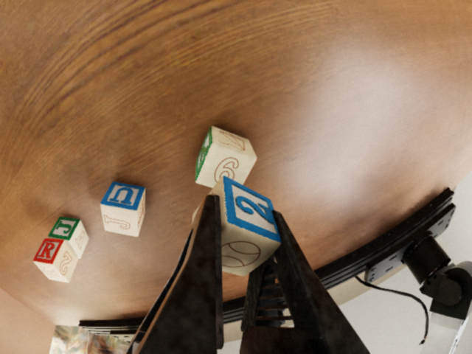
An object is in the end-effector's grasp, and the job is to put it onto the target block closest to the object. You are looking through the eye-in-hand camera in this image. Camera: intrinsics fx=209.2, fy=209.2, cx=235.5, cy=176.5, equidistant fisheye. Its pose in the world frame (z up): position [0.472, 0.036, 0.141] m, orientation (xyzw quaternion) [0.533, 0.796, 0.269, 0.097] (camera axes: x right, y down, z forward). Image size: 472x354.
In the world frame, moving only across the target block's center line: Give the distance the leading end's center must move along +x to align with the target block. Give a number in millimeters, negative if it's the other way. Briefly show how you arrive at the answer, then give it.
Move right ≈ 0.4 mm, along [-0.52, 0.85, 0.00]
Move to the far side ≈ -5.5 mm, along [0.85, 0.52, 0.00]
x: 0.4 × -0.52 + -5.5 × 0.85 = -4.9 mm
So: -4.9

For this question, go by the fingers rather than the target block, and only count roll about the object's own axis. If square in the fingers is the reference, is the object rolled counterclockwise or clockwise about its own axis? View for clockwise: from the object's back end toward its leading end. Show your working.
Across its leading end, its midline runs from (205, 195) to (253, 216)
Square in the fingers, that would run from (203, 199) to (256, 213)
So it's rolled about 12° clockwise
So: Clockwise

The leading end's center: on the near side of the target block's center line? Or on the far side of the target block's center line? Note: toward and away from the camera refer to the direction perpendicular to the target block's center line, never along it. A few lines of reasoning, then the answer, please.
Leading end at (231, 206), target block at (225, 171)
Gap along the axis ≈ 27.1 mm
Pushed straight on, it lands at (226, 178)
Its miss has a component of 7.5 px to the far side
Scale that way ≈ 1.38 px/mm
Offset = 7.5 / 1.38 = 5.4 mm
So: Far side

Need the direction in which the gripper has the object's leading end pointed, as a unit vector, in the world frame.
[-0.04, 0.02, -1.00]

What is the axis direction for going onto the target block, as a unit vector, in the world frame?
[0.00, 0.00, -1.00]

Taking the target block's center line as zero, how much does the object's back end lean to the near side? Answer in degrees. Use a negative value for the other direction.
-2

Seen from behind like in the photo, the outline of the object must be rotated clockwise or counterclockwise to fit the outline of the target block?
counterclockwise

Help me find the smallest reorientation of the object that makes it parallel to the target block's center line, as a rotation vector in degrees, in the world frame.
[-1, -3, 0]

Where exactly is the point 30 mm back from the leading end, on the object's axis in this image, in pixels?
(237, 255)

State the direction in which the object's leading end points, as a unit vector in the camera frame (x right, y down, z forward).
[-0.10, -0.56, 0.82]

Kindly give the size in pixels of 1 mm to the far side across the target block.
1.4

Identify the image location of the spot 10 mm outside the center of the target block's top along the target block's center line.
(227, 180)

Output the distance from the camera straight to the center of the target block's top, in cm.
12.7 cm

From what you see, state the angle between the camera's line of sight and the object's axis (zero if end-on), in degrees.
43 degrees
